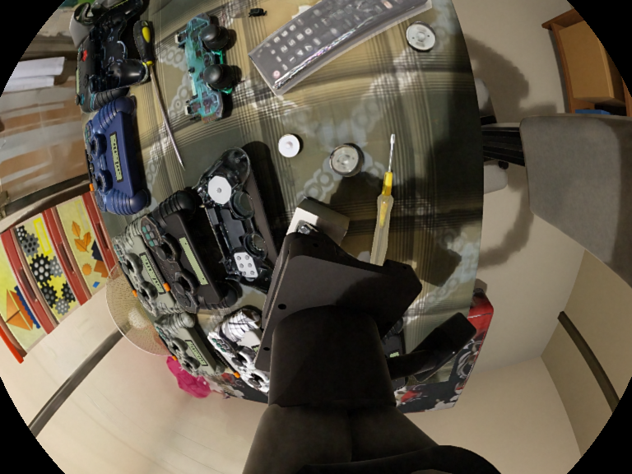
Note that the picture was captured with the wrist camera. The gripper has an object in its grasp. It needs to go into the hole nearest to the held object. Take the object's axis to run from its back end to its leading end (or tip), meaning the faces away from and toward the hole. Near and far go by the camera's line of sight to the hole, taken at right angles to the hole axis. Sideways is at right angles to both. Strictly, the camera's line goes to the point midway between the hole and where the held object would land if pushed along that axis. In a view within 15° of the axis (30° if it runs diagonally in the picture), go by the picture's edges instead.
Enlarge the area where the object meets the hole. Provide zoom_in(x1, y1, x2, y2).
zoom_in(250, 180, 350, 280)
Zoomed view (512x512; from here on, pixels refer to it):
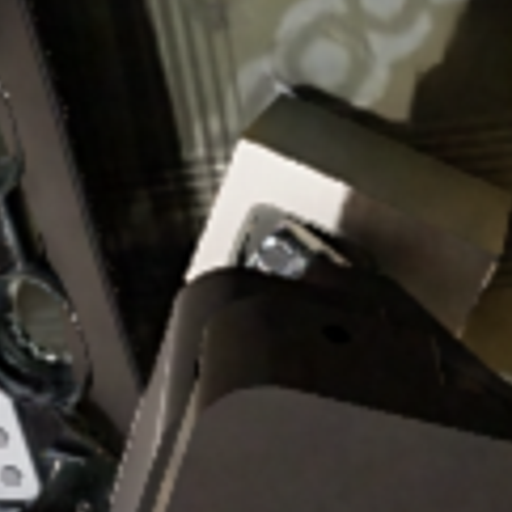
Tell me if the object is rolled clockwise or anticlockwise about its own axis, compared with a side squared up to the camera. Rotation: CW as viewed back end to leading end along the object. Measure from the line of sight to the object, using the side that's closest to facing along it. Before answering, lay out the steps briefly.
Across its leading end, its midline runs from (267, 235) to (355, 302)
Square to the camera, that would run from (262, 242) to (360, 296)
So it's rolled about 9° clockwise
Answer: Clockwise
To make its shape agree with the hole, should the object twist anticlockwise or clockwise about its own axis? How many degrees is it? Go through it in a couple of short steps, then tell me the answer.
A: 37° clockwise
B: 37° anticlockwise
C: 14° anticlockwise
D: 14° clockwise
Across its leading end, its midline runs from (267, 235) to (355, 302)
Matched to the hole, that would run from (260, 246) to (362, 292)
So it's rolled about 14° clockwise
Answer: C
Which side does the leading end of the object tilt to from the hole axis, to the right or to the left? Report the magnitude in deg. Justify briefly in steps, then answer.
Leading end at (311, 269)
10 mm back along its center line: (298, 293)
If it were straight, that would be at (298, 292)
The difference has a component of 0.1 px to the left
At about 6.13 px/mm, that's 0.1 / 6.13 = 0.0 mm
Its back end leans asin(0.0 / 10) = 0° that way
Answer: 0°
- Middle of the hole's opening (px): (302, 264)
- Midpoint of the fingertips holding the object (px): (342, 299)
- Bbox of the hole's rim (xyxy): [230, 201, 376, 325]
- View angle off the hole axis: 26°
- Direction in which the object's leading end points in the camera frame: [0.20, -0.40, 0.89]
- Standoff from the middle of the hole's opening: 0.4 mm
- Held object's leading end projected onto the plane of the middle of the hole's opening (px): (312, 268)
